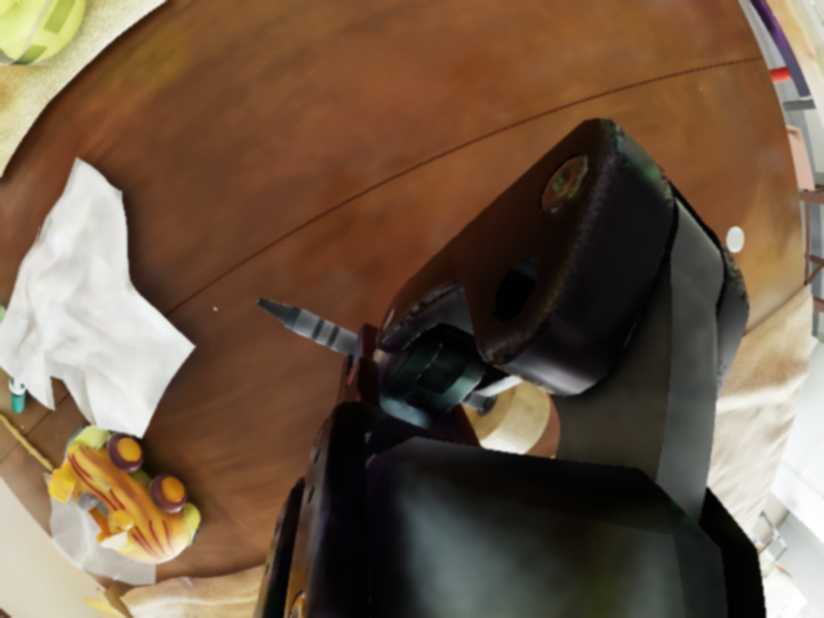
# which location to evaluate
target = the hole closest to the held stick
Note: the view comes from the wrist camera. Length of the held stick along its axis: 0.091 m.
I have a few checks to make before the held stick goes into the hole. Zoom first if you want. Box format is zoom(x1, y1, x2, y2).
zoom(400, 320, 530, 450)
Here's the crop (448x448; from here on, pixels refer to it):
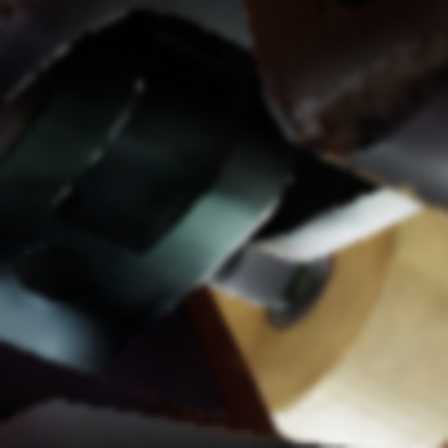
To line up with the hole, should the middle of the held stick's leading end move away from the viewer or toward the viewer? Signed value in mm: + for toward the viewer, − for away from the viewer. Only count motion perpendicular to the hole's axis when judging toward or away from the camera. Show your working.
Leading end at [289, 280], hole at [299, 284]
Gap along the axis ≈ 3.0 mm
Pushed straight in, it lands at [309, 291]
Its miss has a component of 12.5 px toward the viewer
Scale that way ≈ 4.37 px/mm
Offset = 12.5 / 4.37 = 2.9 mm
So: -2.9
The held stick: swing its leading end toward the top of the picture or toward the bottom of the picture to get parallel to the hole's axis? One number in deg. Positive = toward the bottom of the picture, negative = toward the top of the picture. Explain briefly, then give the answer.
Leading end at [289, 280]
10 mm back along its center line: [217, 251]
If it were straight, that would be at [221, 242]
The difference has a component of 9.6 px toward the bottom of the picture
At about 9.1 px/mm, that's 9.6 / 9.1 = 1.1 mm
Its tail end leans asin(1.1 / 10) = 6° that way, so its leading end points toward the top of the picture
So: 6
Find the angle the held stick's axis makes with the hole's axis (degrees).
6
